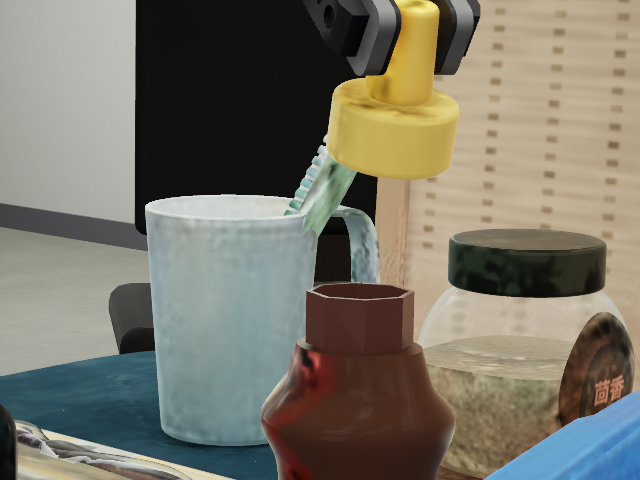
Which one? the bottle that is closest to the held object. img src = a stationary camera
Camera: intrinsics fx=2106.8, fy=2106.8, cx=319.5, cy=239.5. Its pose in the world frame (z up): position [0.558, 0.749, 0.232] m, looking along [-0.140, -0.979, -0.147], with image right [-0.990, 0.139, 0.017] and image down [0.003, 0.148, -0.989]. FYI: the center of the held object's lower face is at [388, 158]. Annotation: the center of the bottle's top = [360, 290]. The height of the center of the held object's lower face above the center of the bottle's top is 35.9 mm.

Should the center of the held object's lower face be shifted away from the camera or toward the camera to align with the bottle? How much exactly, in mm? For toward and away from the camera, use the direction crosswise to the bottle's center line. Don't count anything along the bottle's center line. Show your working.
Lower end at [388, 158], bottle at [360, 290]
Gap along the axis ≈ 35.9 mm
Pushed straight on, it lands at [385, 284]
Its miss has a component of 6.3 px away from the camera
Scale that way ≈ 0.6 px/mm
Offset = 6.3 / 0.6 = 10.5 mm
Final answer: toward, 10.5 mm
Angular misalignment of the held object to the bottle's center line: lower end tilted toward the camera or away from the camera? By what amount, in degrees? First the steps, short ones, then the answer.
If it were straight, the held object would be seen about 84° from end-on
It's seen about 70° from end-on
Its upper end leans 84 - 70 = 14° toward the camera, so its lower end points away from the camera
Final answer: away, 14°
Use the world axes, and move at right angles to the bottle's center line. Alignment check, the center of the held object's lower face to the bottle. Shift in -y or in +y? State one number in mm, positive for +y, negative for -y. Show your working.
Move right ≈ -6.9 mm, along [-0.99, 0.17, 0.00]
Move away from the camera ≈ -10.5 mm, along [-0.17, -0.99, 0.00]
y: -6.9 × 0.17 + -10.5 × -0.99 = 9.2 mm
Final answer: 9.2
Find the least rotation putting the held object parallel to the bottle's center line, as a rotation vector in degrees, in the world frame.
[15, 4, 0]
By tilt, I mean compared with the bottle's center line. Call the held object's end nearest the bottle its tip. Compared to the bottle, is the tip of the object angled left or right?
Left.
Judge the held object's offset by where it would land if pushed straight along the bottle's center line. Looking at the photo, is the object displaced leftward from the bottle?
No
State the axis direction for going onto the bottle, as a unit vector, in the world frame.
[0.00, 0.00, -1.00]
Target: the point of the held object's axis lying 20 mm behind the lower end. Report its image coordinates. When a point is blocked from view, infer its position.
[397, 91]
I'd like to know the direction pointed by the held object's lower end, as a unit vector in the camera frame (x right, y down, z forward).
[-0.12, 0.92, 0.38]
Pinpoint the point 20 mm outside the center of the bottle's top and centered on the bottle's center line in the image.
[361, 219]
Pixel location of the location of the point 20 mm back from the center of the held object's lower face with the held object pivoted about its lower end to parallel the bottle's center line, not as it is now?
[389, 87]
